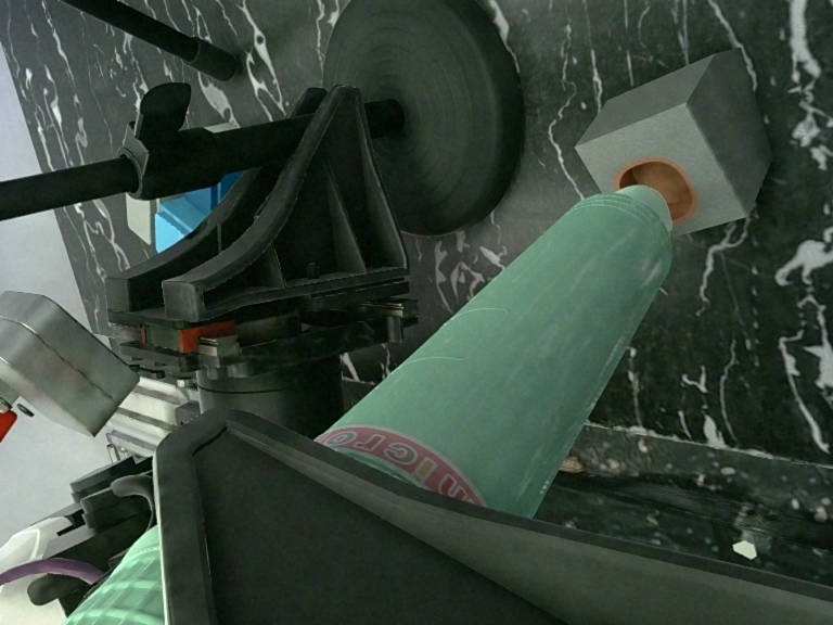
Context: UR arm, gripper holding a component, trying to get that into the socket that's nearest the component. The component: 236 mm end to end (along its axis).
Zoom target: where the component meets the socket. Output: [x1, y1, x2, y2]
[443, 70, 833, 460]
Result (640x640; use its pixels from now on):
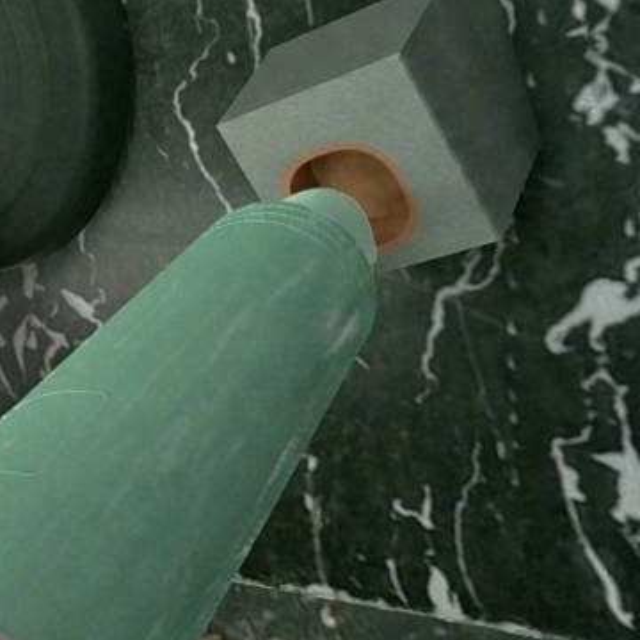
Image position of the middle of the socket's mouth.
(348, 201)
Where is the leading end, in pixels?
(327, 232)
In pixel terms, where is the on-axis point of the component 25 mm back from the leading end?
(295, 272)
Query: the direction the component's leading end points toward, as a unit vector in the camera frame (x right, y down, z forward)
[0.44, -0.38, 0.81]
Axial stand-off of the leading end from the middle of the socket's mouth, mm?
13.6 mm
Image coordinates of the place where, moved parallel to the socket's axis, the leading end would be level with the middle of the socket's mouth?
(349, 193)
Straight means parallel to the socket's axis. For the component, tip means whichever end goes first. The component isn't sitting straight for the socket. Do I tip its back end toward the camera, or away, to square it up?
Away
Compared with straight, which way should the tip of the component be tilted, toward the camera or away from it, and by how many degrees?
Toward the camera, 18.3°
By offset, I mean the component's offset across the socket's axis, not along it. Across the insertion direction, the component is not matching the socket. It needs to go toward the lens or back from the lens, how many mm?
Back from the lens, 1.8 mm.
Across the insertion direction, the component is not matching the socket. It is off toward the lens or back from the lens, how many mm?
Toward the lens, 1.8 mm.
